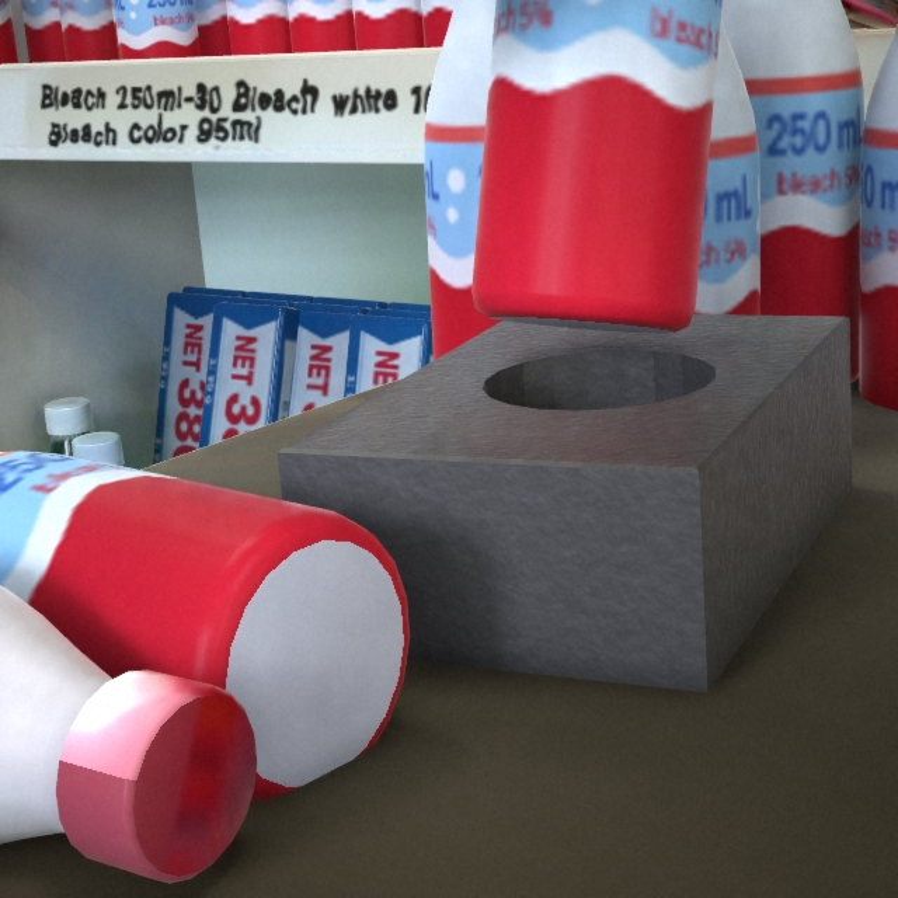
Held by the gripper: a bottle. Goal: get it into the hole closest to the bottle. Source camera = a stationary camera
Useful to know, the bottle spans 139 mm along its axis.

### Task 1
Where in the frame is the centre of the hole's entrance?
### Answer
(599, 378)

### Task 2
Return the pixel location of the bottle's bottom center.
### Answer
(581, 325)

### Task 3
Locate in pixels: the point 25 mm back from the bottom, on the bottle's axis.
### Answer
(592, 201)

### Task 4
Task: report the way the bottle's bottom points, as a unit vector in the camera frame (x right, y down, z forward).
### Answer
[-0.08, 1.00, 0.03]

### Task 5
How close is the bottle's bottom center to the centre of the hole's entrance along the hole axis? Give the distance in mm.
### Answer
8.3 mm

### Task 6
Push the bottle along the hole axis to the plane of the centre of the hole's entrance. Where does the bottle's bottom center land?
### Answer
(583, 364)

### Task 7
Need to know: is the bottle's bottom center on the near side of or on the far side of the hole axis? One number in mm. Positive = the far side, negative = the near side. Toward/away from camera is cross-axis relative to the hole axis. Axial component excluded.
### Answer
12.4

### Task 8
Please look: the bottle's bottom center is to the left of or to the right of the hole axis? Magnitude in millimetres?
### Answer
2.9 mm left

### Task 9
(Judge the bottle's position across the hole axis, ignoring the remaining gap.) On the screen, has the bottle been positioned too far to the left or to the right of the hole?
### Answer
It has been positioned too far to the left.

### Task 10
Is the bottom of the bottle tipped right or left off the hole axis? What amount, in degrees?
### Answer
8 degrees left

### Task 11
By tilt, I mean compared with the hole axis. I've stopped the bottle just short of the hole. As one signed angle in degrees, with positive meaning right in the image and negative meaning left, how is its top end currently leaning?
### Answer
8°

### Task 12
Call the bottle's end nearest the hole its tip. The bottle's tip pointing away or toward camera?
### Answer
toward

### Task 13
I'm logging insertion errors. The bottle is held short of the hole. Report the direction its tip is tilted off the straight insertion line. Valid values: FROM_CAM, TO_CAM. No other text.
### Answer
TO_CAM
